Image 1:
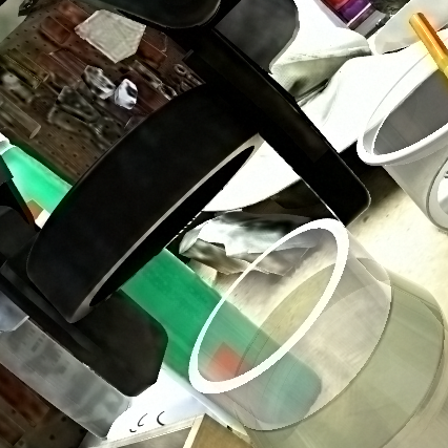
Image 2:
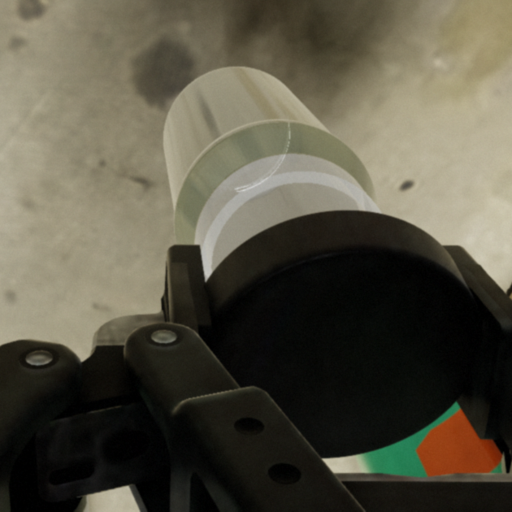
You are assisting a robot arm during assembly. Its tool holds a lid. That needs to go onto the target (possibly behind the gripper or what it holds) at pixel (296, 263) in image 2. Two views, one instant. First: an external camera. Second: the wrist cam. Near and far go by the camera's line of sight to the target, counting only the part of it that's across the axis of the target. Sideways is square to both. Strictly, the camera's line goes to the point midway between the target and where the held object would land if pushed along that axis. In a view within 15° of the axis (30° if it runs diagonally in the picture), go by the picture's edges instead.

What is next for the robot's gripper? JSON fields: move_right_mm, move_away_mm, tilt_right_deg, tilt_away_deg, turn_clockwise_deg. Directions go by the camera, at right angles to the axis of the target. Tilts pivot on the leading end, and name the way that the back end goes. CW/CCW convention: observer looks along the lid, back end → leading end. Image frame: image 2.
{"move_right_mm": -0.2, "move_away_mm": -2.9, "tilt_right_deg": 6, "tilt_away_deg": -11, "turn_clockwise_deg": 0}
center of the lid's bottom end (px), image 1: [173, 227]
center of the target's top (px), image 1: [262, 301]
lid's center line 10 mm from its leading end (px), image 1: [135, 188]
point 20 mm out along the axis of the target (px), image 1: [181, 229]
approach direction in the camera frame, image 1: [0.75, 0.65, 0.13]
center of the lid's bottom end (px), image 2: [326, 322]
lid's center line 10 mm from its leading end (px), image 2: [338, 360]
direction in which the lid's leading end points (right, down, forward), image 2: [-0.03, -0.56, 0.83]
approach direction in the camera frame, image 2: [-0.05, -0.36, 0.93]
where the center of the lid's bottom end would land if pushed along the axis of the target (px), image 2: [303, 274]
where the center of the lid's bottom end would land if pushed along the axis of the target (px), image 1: [256, 300]

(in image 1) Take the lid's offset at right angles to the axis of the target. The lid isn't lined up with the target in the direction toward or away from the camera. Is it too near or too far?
Too far

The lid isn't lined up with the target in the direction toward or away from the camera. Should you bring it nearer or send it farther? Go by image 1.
Nearer
